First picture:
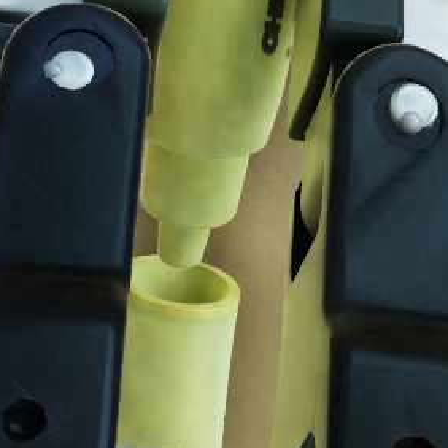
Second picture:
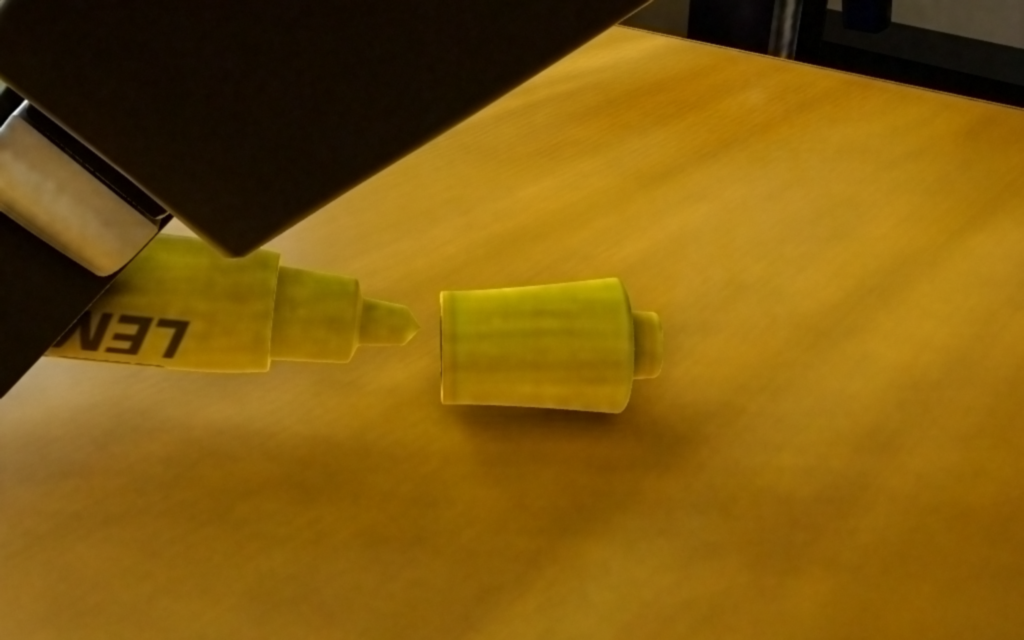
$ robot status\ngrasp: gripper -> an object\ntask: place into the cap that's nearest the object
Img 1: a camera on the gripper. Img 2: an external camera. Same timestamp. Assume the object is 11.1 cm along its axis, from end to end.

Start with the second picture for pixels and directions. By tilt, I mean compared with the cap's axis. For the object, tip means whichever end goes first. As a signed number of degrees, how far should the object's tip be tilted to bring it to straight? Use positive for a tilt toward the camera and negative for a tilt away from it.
+6°

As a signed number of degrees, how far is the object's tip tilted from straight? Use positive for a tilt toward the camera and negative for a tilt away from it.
-6°

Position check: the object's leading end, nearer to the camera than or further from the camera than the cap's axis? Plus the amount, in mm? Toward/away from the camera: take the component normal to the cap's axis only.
2.3 mm nearer

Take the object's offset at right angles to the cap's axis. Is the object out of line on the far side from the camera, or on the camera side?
On the camera side, 2.3 mm.

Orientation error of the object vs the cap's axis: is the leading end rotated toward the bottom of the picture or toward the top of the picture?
down

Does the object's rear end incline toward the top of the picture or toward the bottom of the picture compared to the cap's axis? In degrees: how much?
7° up
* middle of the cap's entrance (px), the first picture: [178, 281]
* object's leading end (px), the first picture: [177, 271]
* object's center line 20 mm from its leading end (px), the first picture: [202, 120]
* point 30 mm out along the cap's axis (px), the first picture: [222, 44]
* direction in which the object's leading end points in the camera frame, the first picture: [-0.16, 0.92, 0.35]
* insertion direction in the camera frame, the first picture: [-0.18, 0.96, 0.21]
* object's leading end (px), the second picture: [420, 327]
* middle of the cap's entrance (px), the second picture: [441, 347]
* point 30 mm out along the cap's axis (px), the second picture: [215, 350]
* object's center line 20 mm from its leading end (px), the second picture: [267, 311]
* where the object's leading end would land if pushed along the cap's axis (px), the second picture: [441, 327]
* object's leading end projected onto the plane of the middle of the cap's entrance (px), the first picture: [173, 292]
